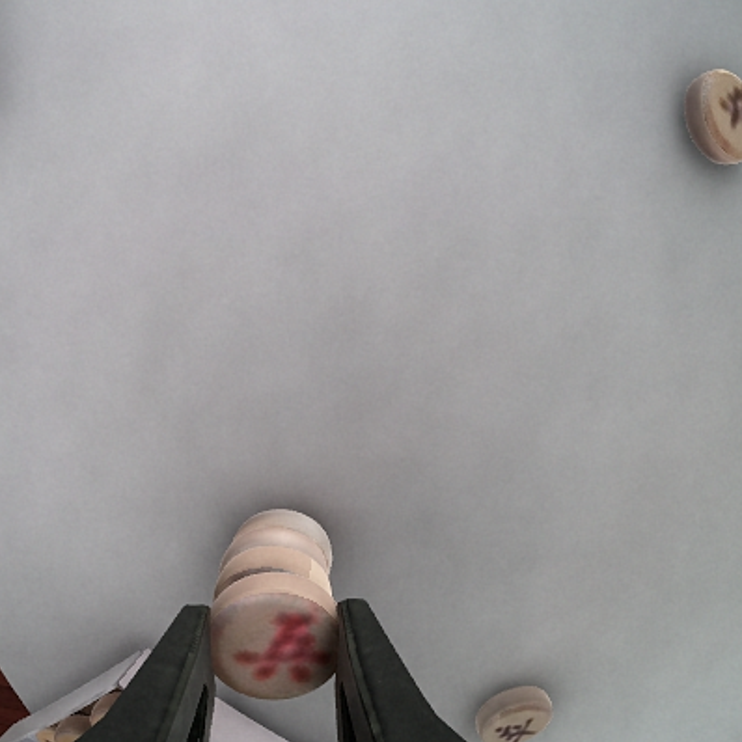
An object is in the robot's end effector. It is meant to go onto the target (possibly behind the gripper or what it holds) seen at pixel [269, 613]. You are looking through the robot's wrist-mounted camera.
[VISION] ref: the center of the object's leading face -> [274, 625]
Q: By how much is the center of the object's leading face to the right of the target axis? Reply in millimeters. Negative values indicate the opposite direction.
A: 2
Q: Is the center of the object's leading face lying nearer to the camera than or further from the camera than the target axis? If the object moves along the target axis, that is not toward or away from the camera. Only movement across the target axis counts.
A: Nearer
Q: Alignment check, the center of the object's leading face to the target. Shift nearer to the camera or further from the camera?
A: Further
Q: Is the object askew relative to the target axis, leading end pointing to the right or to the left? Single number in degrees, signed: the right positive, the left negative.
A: -4
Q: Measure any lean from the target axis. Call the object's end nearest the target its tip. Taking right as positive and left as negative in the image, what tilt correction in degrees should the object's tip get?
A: 4°
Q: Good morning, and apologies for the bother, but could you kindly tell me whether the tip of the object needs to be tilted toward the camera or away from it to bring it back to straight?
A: Toward
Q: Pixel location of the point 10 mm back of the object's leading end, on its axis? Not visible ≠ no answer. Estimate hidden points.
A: [274, 651]
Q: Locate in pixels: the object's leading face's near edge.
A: [284, 569]
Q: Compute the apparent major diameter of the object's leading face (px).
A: 132 px
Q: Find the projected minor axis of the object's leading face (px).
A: 106 px
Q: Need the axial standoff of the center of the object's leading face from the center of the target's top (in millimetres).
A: 11 mm
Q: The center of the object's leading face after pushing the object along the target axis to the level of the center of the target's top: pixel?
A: [280, 594]
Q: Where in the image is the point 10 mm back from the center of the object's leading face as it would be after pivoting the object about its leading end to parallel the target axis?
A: [268, 659]
